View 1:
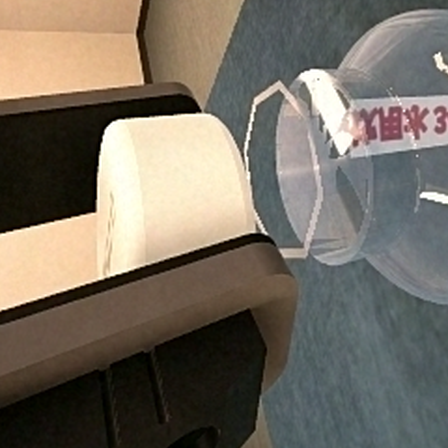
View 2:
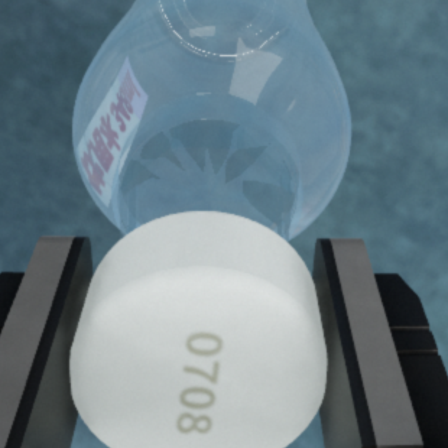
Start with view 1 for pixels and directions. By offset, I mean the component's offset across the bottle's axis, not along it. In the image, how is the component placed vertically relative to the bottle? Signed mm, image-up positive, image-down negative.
-6.7 mm
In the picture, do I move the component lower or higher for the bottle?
Move it higher in the picture.
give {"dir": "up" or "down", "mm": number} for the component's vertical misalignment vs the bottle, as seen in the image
{"dir": "down", "mm": 6.7}
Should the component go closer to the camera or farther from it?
Closer
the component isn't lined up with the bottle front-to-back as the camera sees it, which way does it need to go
forward, toward the camera
